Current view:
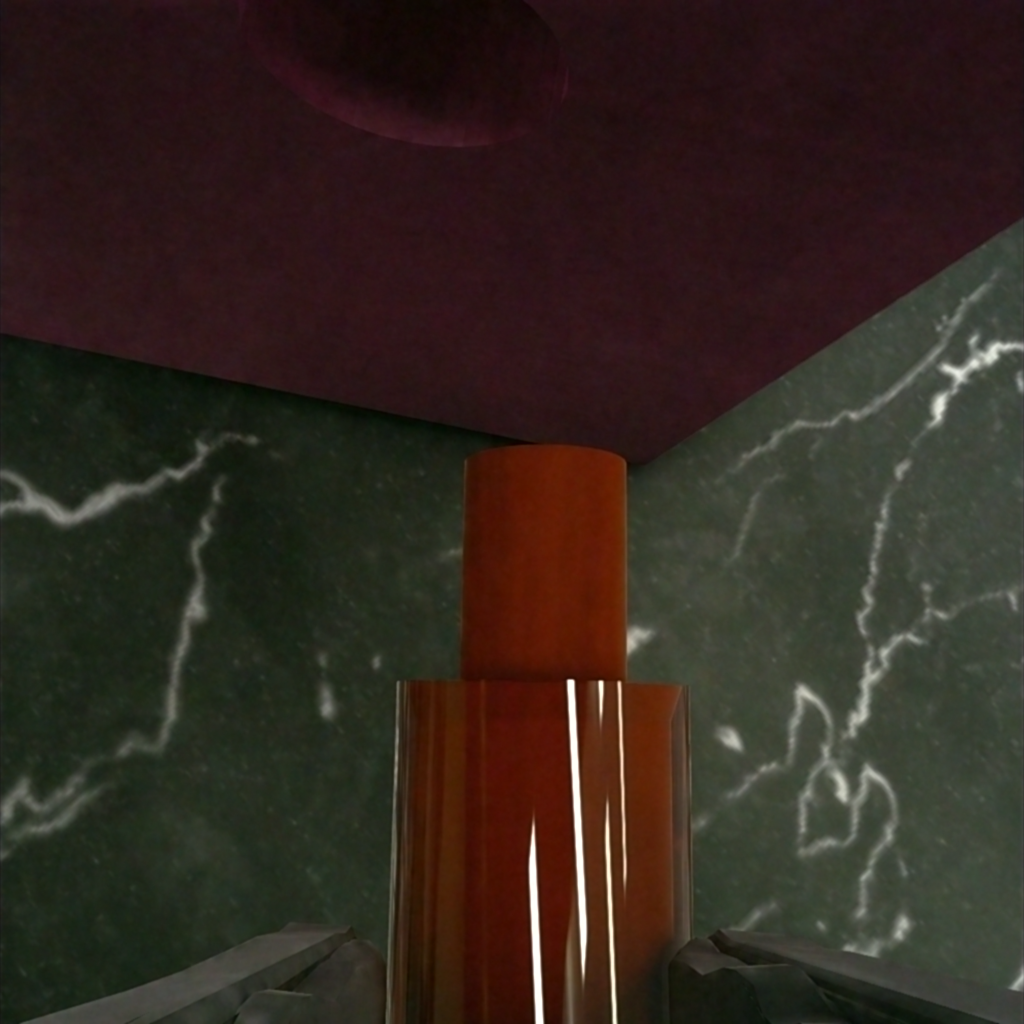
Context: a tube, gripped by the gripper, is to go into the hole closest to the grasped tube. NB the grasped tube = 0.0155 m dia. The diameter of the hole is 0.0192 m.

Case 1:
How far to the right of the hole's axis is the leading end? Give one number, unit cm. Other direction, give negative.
1.20

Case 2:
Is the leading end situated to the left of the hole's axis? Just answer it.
no

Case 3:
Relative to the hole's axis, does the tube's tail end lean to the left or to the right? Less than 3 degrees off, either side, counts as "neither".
right

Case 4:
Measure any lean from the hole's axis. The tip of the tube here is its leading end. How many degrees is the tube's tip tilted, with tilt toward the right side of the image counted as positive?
-8°

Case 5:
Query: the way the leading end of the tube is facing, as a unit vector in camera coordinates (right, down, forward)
[0.02, -0.98, 0.18]

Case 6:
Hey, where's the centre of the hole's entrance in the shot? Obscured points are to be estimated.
(405,57)

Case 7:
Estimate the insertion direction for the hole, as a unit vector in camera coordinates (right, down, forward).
[0.16, -0.97, 0.18]

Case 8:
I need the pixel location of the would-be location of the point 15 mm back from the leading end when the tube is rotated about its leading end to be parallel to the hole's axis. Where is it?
(501,734)

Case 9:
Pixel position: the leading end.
(545,464)

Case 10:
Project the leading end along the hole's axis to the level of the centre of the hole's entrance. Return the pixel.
(603,105)

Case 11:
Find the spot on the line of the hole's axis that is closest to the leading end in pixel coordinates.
(332,422)

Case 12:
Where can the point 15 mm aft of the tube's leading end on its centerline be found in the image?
(542,738)

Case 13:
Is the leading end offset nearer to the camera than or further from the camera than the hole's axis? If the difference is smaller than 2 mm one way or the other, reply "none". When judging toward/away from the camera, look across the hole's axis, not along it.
none
